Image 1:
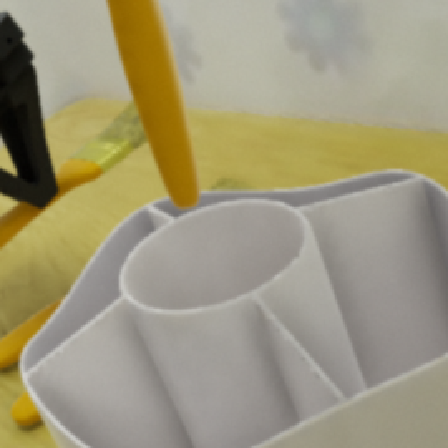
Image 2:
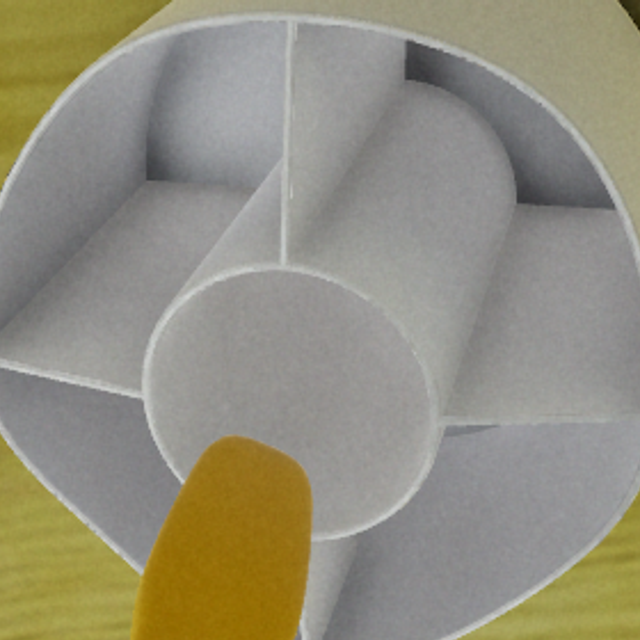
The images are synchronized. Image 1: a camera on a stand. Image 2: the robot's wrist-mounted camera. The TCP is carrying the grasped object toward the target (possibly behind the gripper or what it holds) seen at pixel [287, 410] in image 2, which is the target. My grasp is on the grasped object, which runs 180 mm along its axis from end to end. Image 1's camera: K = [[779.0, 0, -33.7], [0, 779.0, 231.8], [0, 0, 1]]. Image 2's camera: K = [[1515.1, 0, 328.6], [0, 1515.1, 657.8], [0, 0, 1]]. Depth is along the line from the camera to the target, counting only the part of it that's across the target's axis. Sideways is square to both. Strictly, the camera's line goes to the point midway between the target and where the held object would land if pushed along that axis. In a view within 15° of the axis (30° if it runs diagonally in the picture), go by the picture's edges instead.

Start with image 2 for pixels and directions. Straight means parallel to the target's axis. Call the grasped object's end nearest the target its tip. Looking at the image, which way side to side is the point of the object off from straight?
Left

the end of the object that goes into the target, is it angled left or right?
left

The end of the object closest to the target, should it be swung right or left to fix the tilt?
It should be swung right.

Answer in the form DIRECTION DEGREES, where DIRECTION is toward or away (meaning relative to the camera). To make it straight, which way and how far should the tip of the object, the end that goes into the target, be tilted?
toward 7
